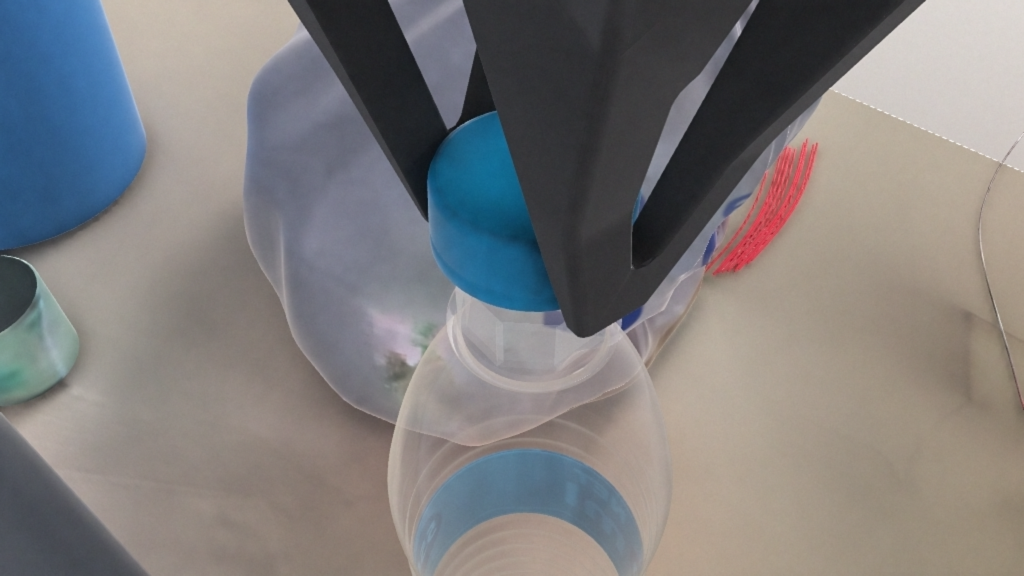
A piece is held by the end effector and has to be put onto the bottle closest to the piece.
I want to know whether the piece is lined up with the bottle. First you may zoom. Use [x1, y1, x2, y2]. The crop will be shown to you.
[370, 160, 650, 440]
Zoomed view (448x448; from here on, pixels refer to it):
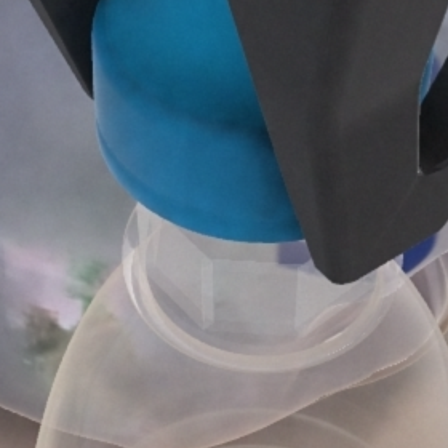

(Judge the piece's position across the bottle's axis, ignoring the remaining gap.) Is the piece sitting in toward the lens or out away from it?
out

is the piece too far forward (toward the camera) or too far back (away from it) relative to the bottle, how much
too far back, 2 mm

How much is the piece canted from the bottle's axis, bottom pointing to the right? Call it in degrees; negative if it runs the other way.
-2

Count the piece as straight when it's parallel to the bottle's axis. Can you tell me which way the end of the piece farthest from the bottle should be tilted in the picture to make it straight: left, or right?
Left

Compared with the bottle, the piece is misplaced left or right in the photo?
Left

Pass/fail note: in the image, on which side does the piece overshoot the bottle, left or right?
Left
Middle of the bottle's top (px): x=263, y=175
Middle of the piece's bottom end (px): x=257, y=121
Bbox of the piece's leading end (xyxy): [96, 13, 419, 246]
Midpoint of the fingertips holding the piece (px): x=255, y=160
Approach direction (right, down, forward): [0.00, 0.64, 0.77]
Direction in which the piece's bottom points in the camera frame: [-0.02, 0.65, 0.76]
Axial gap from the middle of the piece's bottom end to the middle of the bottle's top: 6 mm
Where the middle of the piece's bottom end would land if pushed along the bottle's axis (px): x=257, y=162
